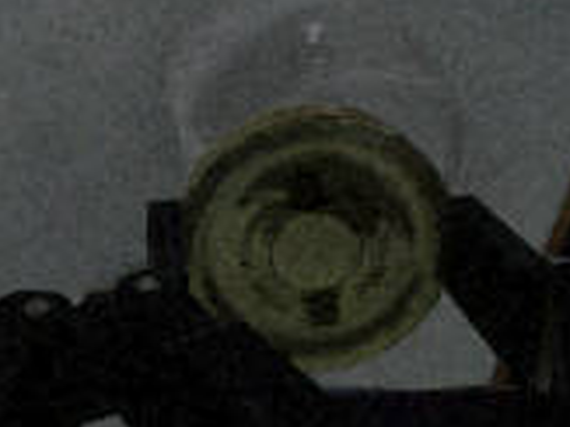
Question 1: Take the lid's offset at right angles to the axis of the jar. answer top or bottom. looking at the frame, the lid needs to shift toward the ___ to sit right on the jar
top
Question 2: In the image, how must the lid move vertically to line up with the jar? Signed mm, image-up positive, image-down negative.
+9 mm
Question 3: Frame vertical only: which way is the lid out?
Toward the bottom
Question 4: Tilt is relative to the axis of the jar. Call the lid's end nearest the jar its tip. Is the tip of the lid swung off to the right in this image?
Yes.
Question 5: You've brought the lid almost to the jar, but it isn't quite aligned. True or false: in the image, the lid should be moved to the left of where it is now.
False
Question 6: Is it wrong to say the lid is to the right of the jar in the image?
Yes
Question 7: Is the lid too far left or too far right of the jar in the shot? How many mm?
Left, 19 mm
